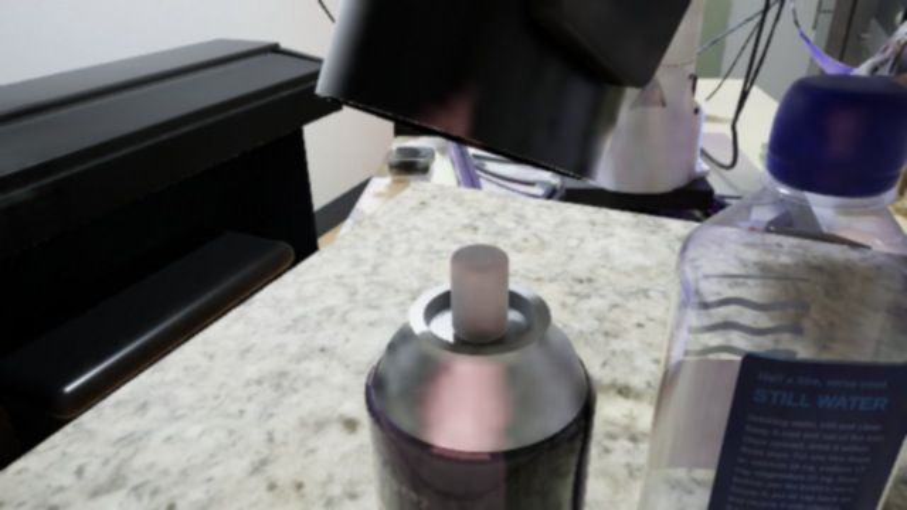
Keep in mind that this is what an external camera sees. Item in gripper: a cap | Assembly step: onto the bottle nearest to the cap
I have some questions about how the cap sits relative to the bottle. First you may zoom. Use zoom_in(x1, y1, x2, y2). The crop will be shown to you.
zoom_in(220, 0, 710, 490)
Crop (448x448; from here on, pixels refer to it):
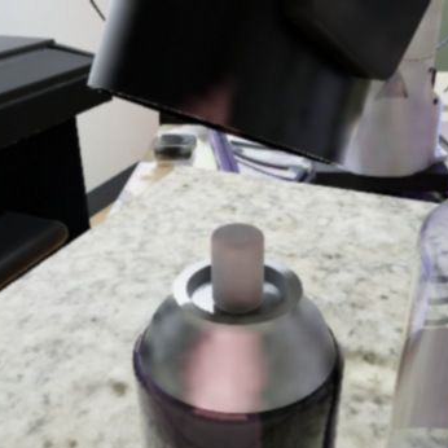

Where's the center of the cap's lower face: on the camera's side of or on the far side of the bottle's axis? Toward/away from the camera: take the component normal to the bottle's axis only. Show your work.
Leading end at (216, 128), bottle at (237, 232)
Gap along the axis ≈ 24.9 mm
Pushed straight on, it lands at (218, 240)
Its miss has a component of 7.2 px towards the camera
Scale that way ≈ 2.13 px/mm
Offset = 7.2 / 2.13 = 3.4 mm
Answer: Camera's side

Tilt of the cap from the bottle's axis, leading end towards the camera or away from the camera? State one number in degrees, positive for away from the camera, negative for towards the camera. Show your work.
If it were straight, the cap would be seen about 73° from end-on
It's seen about 91° from end-on
Its back end leans 91 - 73 = 18° away from the camera, so its leading end points towards the camera
Answer: -18

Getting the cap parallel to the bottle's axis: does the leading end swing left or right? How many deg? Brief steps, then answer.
Leading end at (216, 128)
20 mm back along its center line: (248, 27)
If it were straight, that would be at (214, 21)
The difference has a component of 34.4 px right
At about 5.38 px/mm, that's 34.4 / 5.38 = 6.4 mm
Its back end leans asin(6.4 / 20) = 19° that way, so its leading end points left
Answer: Right, 19°

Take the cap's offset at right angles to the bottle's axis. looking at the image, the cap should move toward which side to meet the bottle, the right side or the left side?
the right side

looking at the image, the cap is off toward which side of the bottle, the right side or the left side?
the left side
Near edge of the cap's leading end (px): (230, 129)
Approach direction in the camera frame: [0.02, 0.89, 0.46]
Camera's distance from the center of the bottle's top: 12.9 cm
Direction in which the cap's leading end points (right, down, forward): [-0.31, 0.94, 0.15]
